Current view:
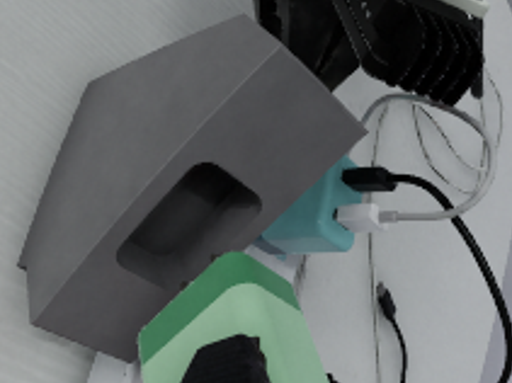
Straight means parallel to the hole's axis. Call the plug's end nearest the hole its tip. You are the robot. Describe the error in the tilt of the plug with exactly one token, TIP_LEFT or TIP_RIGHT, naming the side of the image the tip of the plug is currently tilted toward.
TIP_RIGHT
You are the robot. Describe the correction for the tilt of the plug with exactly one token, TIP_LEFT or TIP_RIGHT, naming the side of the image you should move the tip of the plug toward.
TIP_LEFT
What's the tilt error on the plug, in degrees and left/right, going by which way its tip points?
6° right
